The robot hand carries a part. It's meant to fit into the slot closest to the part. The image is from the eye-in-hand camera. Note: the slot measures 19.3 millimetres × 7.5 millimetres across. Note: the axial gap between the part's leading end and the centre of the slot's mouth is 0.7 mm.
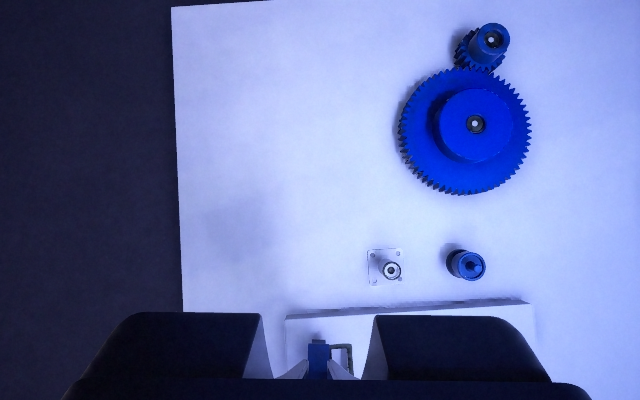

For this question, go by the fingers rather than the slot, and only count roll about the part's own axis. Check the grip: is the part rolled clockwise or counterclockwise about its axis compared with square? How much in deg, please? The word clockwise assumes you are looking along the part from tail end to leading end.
clockwise, 1°
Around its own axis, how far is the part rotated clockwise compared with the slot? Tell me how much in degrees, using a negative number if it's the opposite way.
6
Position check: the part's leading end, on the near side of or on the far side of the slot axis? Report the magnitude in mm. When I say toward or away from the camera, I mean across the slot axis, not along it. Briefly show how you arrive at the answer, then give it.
Leading end at [317, 359], slot at [340, 369]
Gap along the axis ≈ 0.7 mm
Pushed straight in, it lands at [318, 359]
Its miss has a component of 11.8 px to the near side
Scale that way ≈ 2.21 px/mm
Offset = 11.8 / 2.21 = 5.3 mm
Final answer: near side, 5.3 mm
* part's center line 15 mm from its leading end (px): [317, 372]
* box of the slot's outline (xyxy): [331, 348, 350, 391]
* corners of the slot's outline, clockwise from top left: [331, 349], [347, 348], [350, 390], [333, 391]
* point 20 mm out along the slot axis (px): [342, 389]
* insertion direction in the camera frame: [0.01, 0.06, 1.00]
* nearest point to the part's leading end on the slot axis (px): [340, 370]
